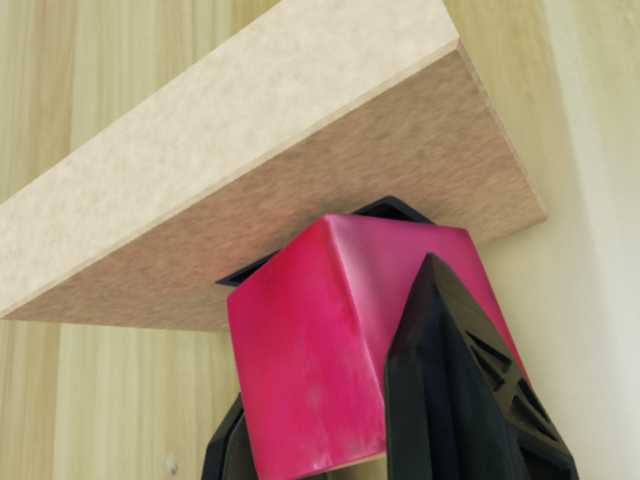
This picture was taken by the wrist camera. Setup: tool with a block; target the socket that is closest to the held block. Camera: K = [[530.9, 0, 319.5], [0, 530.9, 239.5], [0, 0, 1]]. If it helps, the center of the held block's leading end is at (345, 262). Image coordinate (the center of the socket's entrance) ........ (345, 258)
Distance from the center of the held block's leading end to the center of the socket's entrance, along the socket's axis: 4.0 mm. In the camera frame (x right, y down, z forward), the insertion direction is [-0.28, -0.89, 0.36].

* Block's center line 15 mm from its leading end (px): (364, 327)
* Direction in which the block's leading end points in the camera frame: [-0.24, -0.88, 0.40]
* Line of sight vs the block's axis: 69.3°
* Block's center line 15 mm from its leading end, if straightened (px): (366, 327)
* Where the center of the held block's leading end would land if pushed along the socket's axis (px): (339, 246)

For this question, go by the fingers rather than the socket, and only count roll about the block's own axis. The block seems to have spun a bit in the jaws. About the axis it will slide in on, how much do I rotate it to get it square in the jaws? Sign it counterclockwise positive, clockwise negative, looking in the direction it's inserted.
-7.4°

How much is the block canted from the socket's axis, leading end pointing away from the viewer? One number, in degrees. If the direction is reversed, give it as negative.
3.0

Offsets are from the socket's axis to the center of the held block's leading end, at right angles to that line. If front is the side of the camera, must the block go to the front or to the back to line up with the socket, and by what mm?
To the back, 10.0 mm.

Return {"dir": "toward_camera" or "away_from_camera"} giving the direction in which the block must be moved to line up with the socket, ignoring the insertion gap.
{"dir": "away_from_camera"}

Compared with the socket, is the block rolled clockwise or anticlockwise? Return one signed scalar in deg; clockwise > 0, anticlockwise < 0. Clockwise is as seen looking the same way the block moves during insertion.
-22.3

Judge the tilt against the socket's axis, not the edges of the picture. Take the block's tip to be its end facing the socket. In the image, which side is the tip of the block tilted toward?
Right
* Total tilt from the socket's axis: 3.5°
